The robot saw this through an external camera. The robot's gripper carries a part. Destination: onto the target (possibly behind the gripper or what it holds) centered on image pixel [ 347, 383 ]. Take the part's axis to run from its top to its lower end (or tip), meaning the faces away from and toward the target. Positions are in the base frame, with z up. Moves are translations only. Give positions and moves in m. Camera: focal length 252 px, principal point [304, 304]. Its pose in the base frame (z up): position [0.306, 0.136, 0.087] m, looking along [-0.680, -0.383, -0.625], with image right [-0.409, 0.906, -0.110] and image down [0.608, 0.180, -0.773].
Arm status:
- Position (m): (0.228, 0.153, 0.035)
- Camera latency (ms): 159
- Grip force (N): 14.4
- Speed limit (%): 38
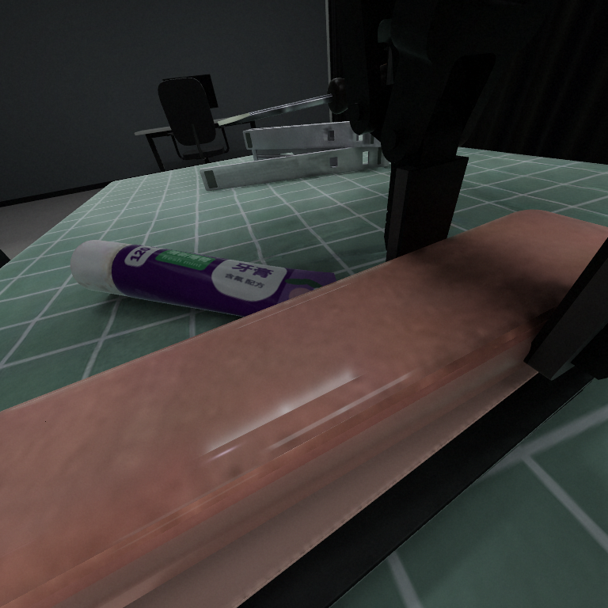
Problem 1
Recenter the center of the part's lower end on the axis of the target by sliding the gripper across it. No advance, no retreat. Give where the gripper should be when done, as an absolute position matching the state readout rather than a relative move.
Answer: (0.231, 0.153, 0.035)
